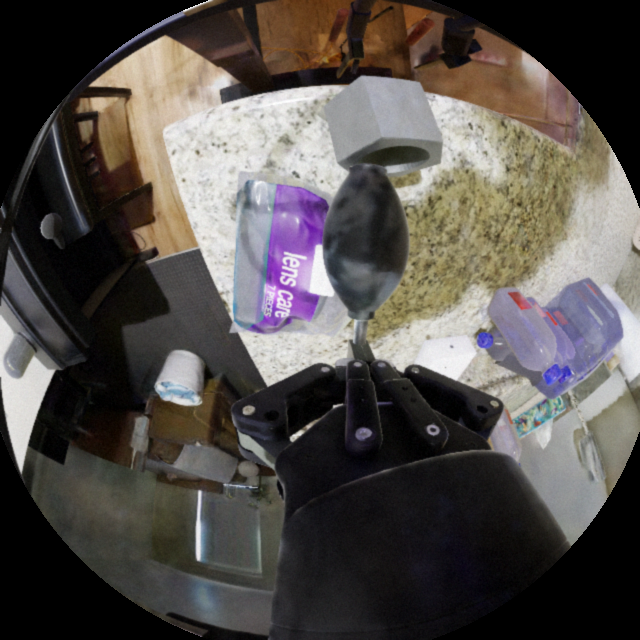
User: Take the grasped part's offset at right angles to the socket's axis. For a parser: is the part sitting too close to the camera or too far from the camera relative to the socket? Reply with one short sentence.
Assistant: It is too close to the camera.

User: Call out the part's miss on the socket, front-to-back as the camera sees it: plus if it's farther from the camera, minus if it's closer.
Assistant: -7.4 mm

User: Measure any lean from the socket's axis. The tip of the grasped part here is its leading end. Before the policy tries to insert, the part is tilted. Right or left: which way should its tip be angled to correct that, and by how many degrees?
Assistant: Left, 12 degrees

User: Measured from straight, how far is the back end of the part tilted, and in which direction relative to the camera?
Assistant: 2°, away from the camera

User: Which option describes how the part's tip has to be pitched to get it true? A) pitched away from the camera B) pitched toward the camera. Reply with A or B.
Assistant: A

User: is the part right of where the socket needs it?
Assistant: no

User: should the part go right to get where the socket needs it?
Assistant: yes
